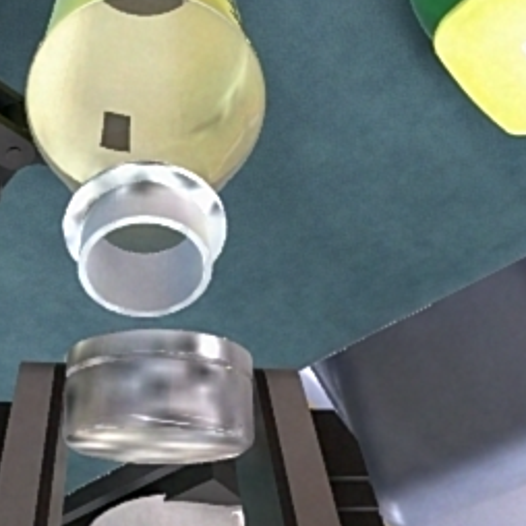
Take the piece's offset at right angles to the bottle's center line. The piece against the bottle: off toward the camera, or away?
toward the camera
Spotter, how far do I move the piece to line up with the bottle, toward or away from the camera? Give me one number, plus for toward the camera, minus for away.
-3.9 mm
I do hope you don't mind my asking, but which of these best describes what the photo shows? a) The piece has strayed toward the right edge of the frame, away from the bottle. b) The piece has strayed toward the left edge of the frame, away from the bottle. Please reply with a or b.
a
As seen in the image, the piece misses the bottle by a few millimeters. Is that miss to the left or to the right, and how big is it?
To the right, 1.9 mm
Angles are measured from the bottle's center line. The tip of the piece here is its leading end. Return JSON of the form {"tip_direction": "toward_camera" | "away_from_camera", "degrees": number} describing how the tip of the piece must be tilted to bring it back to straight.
{"tip_direction": "away_from_camera", "degrees": 23}
